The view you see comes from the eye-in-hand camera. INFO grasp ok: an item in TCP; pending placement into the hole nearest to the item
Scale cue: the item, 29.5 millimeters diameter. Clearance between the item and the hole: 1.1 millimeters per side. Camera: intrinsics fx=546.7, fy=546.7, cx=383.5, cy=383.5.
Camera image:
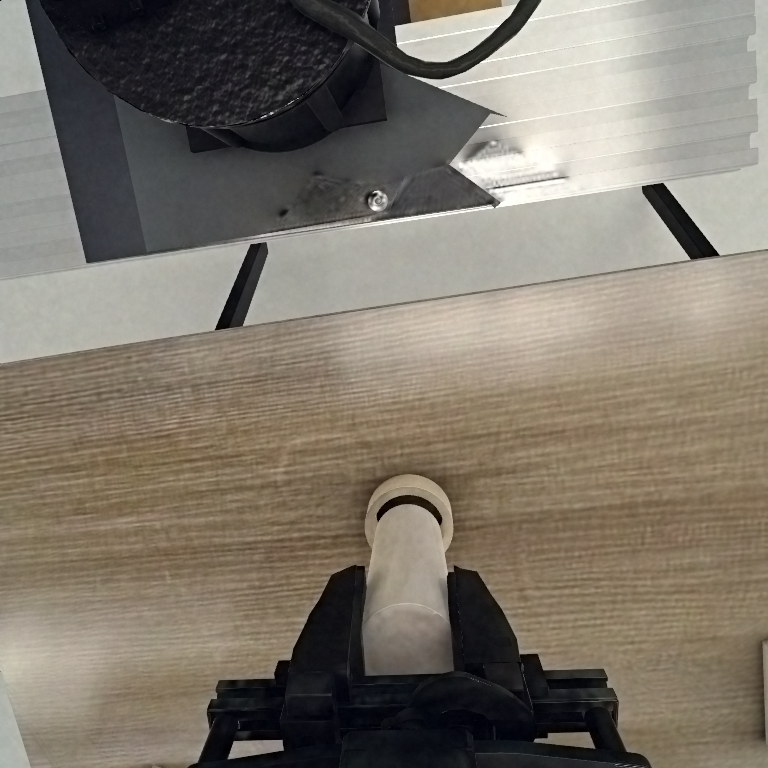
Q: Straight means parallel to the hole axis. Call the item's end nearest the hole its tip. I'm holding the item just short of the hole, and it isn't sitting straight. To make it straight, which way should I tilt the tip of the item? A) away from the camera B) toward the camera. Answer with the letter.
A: B
